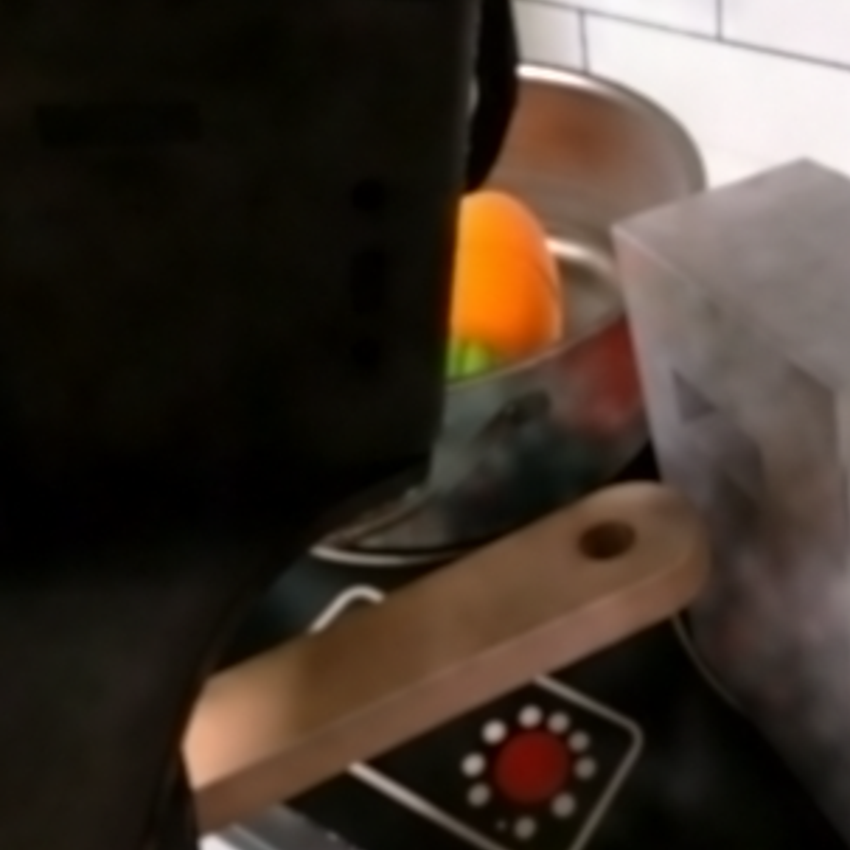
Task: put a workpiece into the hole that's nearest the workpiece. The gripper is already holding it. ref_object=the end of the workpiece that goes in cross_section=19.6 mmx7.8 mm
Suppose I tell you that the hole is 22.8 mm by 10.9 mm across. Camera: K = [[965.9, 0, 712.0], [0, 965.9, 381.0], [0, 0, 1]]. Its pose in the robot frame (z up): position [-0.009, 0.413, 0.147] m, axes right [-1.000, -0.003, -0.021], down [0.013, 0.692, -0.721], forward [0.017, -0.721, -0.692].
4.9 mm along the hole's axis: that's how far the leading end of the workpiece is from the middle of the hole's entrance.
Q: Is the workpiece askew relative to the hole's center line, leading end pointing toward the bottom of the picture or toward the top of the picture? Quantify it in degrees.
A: Down, 0.4 degrees
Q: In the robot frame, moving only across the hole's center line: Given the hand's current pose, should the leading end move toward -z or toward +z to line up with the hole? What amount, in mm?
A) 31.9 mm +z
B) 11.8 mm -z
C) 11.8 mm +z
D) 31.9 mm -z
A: C
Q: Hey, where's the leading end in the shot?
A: (696, 520)
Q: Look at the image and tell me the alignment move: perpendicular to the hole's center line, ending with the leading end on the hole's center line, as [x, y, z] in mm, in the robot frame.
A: [1.1, -1.8, 11.8]
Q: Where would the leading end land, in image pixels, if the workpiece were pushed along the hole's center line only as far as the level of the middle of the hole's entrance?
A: (727, 505)
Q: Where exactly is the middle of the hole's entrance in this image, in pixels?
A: (717, 436)
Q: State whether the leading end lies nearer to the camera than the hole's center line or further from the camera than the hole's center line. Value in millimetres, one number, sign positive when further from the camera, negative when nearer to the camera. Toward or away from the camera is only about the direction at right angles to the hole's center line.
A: 8.2
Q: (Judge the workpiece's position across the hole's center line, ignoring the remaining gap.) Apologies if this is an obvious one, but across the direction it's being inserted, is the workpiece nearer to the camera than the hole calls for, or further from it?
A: further
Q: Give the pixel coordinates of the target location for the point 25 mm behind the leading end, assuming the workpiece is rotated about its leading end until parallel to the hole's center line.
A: (524, 604)
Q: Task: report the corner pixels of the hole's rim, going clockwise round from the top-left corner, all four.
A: (670, 364), (761, 445), (769, 514), (681, 429)
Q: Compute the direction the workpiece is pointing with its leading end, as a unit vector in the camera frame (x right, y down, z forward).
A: [0.86, -0.36, 0.37]
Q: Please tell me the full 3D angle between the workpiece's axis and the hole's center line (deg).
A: 0.9 degrees
